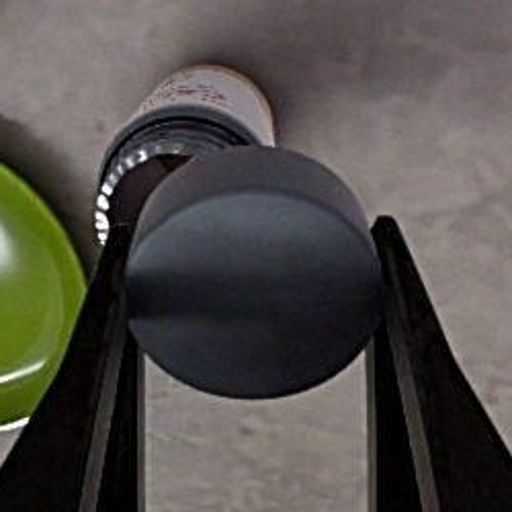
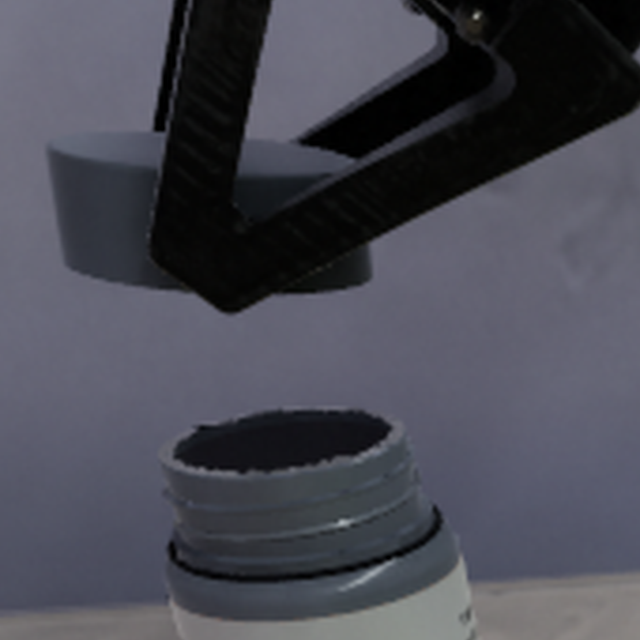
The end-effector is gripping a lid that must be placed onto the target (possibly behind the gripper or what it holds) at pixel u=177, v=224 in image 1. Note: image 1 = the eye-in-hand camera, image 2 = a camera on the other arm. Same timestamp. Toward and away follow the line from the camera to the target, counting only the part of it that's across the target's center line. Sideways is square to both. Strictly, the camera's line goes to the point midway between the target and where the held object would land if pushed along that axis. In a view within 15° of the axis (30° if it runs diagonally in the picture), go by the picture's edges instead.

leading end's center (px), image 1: x=252, y=255
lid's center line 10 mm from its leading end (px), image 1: x=253, y=283
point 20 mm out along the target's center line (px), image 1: x=166, y=258
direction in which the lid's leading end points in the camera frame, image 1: [0.06, -0.52, 0.85]
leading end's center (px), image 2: x=222, y=266
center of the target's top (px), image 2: x=283, y=438
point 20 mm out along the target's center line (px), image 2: x=252, y=317
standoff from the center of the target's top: 25 mm
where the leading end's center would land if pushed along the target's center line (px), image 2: x=260, y=411
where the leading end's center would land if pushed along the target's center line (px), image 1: x=253, y=213
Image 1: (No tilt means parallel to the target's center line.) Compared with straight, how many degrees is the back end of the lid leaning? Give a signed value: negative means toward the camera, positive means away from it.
+8°
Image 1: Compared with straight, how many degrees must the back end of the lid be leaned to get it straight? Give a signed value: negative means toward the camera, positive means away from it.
-8°
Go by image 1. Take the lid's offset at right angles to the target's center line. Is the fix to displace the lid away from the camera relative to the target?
Yes
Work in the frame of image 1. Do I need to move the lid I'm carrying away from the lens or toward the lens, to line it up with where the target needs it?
I need to move it away from the lens.
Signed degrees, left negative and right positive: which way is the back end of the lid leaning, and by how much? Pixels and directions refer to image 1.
+2°
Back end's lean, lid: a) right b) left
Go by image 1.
a
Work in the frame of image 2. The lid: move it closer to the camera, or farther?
Closer
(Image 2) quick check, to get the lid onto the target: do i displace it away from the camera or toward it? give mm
toward the camera, 19 mm
